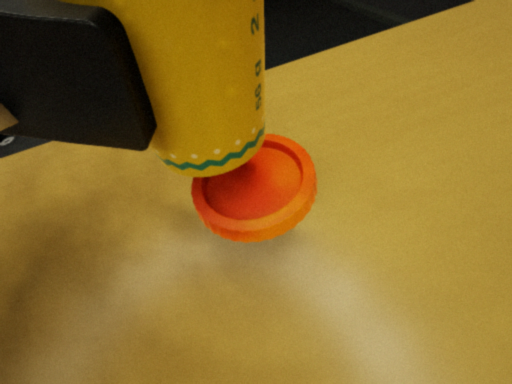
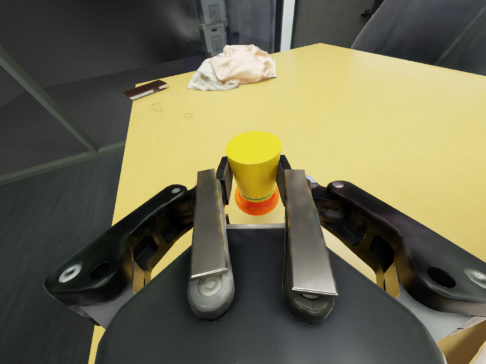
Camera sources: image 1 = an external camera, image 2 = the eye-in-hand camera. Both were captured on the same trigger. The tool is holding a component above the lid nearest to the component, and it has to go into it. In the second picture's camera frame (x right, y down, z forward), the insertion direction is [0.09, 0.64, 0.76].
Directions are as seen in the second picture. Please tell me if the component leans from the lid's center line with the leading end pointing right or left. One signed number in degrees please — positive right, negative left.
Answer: +1
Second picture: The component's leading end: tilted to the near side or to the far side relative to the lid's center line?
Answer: Near side
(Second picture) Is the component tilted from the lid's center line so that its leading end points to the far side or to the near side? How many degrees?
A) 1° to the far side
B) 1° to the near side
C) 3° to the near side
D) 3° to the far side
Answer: C
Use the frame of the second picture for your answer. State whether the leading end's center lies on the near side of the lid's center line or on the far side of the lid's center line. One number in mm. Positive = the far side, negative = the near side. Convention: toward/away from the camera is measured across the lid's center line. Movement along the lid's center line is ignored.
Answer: -8.7
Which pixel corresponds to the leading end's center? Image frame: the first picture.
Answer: (212, 137)
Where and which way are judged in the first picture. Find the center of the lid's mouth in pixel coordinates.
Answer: (250, 174)
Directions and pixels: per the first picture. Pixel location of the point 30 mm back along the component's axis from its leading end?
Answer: (172, 25)
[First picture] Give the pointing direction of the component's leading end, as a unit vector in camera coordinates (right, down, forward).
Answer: [0.12, 0.61, 0.79]
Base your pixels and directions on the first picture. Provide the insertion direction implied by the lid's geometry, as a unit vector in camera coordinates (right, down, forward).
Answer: [0.18, 0.58, 0.79]
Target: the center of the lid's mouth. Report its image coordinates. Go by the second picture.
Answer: (256, 192)
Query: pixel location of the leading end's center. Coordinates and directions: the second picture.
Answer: (256, 188)
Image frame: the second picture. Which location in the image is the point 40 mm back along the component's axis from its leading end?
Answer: (253, 155)
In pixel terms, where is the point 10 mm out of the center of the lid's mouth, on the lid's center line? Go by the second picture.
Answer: (256, 186)
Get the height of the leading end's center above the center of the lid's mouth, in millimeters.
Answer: 18.9 mm
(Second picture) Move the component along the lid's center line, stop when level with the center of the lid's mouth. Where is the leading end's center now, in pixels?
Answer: (257, 198)
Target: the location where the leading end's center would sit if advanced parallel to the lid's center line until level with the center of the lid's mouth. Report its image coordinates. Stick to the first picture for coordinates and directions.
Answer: (228, 175)
